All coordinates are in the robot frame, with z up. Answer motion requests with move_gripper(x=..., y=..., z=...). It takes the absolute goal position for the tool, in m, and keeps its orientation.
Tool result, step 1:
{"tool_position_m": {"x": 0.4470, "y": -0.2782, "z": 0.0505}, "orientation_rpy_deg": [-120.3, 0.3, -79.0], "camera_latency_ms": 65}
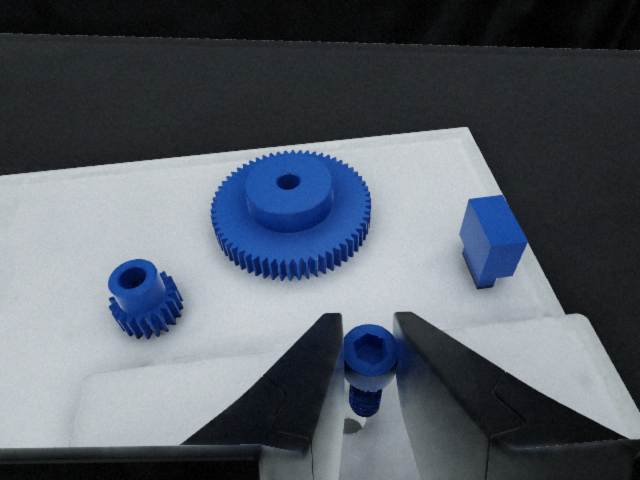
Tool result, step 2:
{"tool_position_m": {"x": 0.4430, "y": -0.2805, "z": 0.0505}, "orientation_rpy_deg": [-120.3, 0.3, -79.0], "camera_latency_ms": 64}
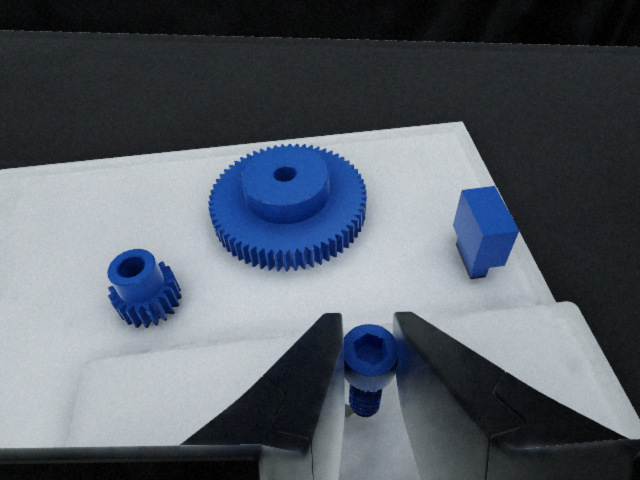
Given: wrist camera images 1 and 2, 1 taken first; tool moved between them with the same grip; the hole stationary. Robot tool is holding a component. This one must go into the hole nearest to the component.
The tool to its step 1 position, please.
move_gripper(x=0.4470, y=-0.2782, z=0.0505)
